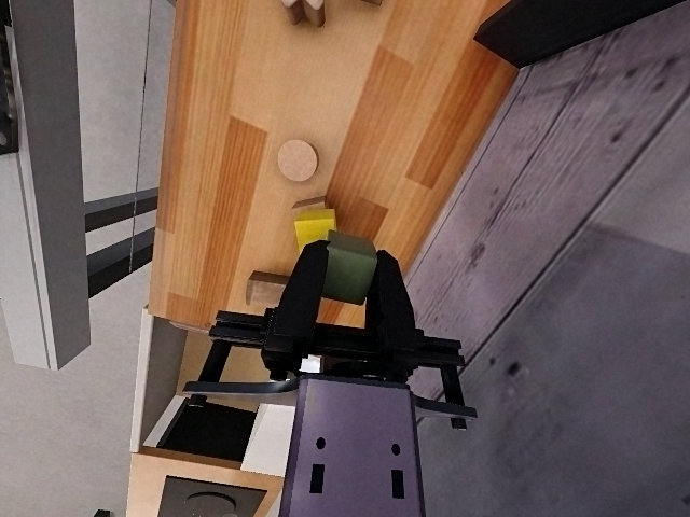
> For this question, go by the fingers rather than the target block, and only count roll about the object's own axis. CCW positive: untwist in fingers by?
+5.7°
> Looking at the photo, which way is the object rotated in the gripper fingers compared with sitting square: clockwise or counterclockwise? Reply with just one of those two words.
clockwise
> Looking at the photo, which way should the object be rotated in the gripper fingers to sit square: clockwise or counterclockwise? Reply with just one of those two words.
counterclockwise
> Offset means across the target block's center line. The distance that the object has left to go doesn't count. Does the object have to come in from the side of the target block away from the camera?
No
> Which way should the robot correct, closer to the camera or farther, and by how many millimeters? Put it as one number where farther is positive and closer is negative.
+2.0 mm
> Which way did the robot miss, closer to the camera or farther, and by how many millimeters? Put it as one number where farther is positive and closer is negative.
-2.0 mm
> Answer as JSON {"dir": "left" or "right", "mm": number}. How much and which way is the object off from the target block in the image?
{"dir": "right", "mm": 18.4}
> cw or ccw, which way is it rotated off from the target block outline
cw
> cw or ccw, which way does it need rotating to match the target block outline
ccw
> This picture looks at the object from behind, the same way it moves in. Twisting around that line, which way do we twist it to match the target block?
Counterclockwise.
